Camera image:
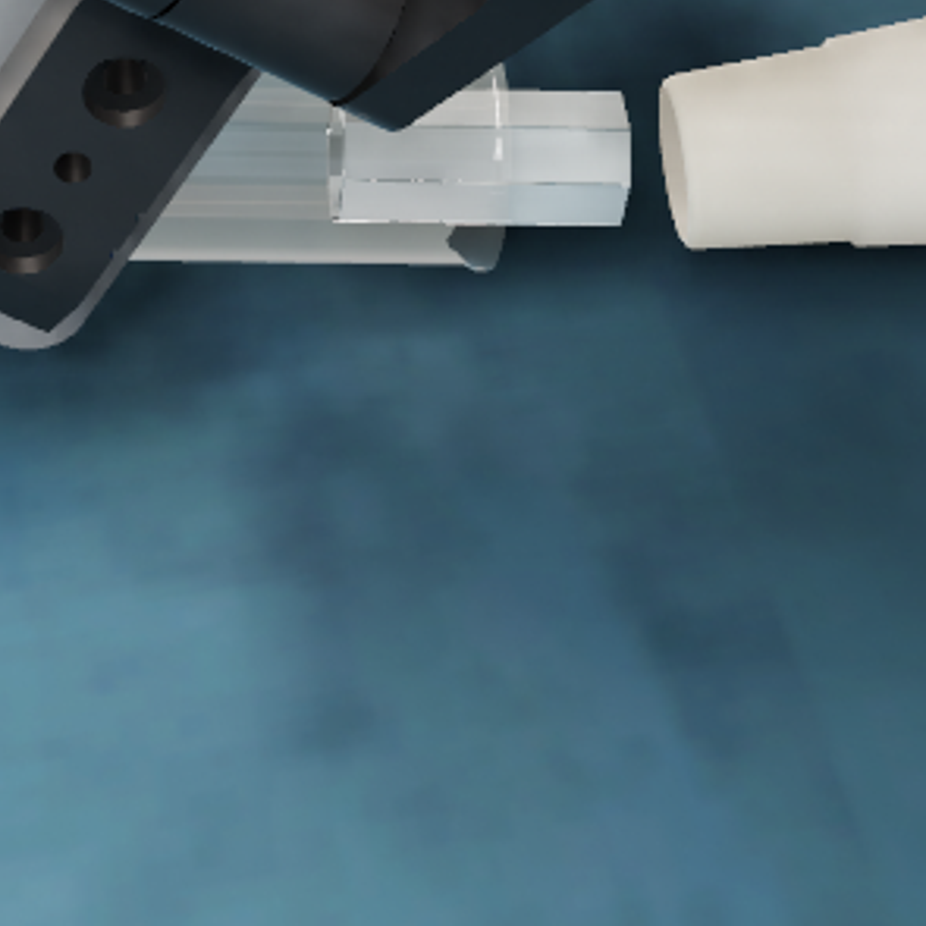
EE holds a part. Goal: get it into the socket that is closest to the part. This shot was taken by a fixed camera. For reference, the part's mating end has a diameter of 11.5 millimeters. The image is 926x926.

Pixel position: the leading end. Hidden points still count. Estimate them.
(614, 159)

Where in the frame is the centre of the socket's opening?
(673, 163)

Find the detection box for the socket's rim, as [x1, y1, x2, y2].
[659, 87, 688, 239]

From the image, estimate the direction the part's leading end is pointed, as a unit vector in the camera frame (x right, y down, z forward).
[1.00, 0.02, 0.08]

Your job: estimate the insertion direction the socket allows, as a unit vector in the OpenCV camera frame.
[0.99, -0.13, -0.02]

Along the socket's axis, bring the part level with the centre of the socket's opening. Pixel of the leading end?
(660, 153)

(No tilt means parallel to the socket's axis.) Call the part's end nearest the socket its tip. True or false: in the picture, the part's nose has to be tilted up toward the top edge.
True

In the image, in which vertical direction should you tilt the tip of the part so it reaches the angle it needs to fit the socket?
Up

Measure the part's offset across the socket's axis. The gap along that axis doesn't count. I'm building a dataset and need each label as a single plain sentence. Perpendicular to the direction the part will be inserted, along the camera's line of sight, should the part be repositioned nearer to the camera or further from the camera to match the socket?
It should be repositioned nearer to the camera.

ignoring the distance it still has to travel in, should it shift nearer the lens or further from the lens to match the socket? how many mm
nearer the lens, 7.7 mm

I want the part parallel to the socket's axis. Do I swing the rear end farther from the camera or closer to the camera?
farther

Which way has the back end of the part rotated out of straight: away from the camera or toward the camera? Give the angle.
Toward the camera, 6°
